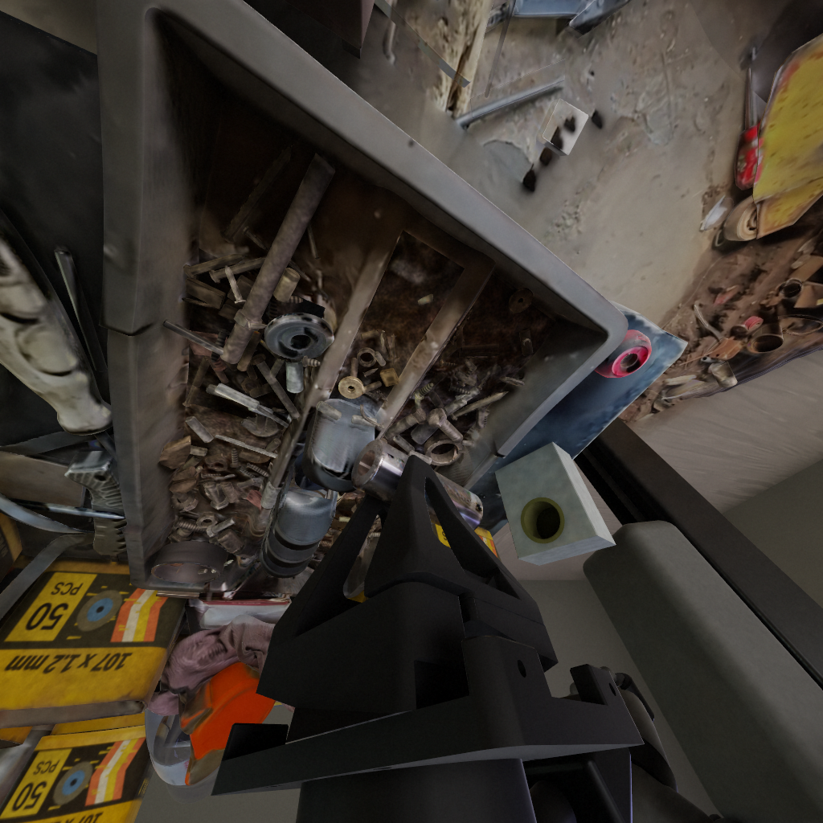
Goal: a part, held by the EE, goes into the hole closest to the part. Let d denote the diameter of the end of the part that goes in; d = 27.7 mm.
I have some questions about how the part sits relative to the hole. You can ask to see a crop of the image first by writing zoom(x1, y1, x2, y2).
zoom(250, 310, 610, 670)
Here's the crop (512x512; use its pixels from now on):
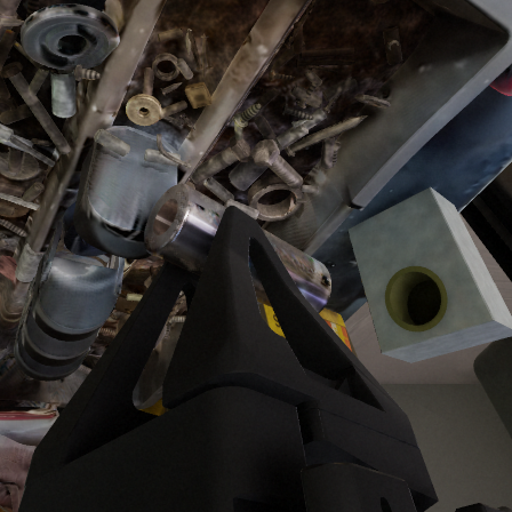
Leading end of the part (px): (307, 289)
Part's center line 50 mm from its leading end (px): (228, 250)
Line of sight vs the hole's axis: 30°
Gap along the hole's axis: 84.4 mm
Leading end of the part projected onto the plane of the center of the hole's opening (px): (405, 327)
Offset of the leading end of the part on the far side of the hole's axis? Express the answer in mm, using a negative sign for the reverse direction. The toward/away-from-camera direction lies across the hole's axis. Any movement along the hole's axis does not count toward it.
0.3
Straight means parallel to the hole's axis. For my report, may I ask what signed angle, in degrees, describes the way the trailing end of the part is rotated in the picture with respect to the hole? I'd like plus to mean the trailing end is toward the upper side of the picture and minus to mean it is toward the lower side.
+3°
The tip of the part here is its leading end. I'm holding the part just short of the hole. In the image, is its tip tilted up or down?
Down
